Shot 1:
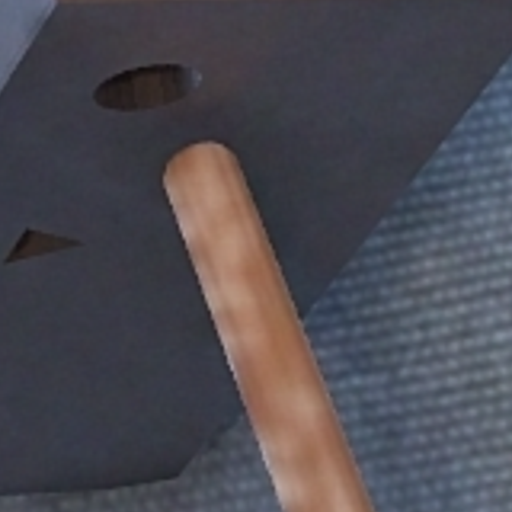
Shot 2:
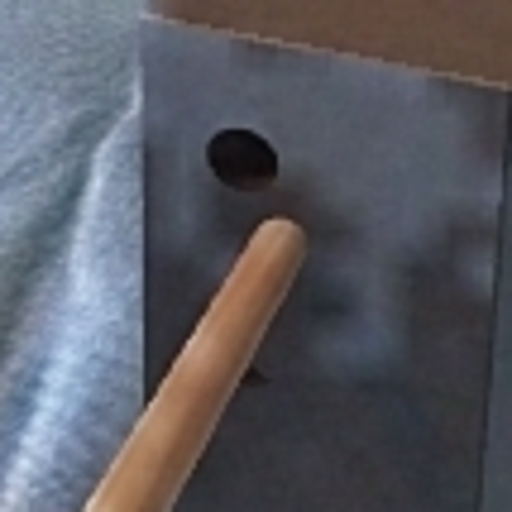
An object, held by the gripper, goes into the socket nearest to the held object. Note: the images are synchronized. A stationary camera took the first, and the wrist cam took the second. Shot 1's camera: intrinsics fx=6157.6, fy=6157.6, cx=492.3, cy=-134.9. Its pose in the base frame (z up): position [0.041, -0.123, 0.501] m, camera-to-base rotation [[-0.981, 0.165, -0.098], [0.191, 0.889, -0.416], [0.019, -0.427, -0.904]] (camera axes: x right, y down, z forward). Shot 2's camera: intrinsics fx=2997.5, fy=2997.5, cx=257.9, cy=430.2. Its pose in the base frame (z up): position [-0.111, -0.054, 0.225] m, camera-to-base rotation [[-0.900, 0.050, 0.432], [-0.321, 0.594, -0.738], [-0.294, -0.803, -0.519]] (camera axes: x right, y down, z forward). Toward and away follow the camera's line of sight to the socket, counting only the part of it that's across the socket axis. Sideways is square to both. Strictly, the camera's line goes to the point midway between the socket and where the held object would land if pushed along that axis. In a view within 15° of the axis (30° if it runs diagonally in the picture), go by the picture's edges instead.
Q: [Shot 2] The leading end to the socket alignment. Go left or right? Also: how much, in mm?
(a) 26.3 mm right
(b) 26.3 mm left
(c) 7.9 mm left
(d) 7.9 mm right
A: c
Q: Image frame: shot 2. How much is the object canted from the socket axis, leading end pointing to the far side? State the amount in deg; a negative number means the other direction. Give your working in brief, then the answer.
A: If it were straight, the object would be seen about 39° from end-on
It's seen about 27° from end-on
Its tail end leans 39 - 27 = 12° to the near side, so its leading end points to the far side
=> +12
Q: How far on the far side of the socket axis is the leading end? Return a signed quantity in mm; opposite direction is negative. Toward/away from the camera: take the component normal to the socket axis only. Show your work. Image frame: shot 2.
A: Shot 2: leading end at (283, 238), socket at (242, 160)
Shot 1: leading end at (194, 156), socket at (146, 87)
Let g be the gap along the axis, d the offset away from shot 2's camera, and s the offset to the right in shot 2
s ≈ 7.9 mm
In shot 2 it looks 4.7 mm out along the axis: 0.62 g + 0.79 d - 0.02 s = 4.7
In shot 1 it looks 5.7 mm out along the axis: 0.92 g + 0.28 d + 0.28 s = 5.7
Solving: g = 2.5 mm, d = 4.2 mm
=> +4.2
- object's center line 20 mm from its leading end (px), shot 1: (278, 377)
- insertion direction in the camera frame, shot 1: [-0.19, -0.89, 0.42]
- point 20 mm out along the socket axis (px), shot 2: (177, 266)
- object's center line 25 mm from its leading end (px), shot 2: (226, 339)
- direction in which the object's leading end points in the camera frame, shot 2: [0.23, -0.45, 0.86]
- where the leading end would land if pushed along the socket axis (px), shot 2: (291, 225)
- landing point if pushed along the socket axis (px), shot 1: (189, 125)
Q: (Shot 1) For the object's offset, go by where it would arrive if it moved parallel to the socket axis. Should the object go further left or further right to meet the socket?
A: left
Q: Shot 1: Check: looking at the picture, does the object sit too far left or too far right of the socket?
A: Too far right
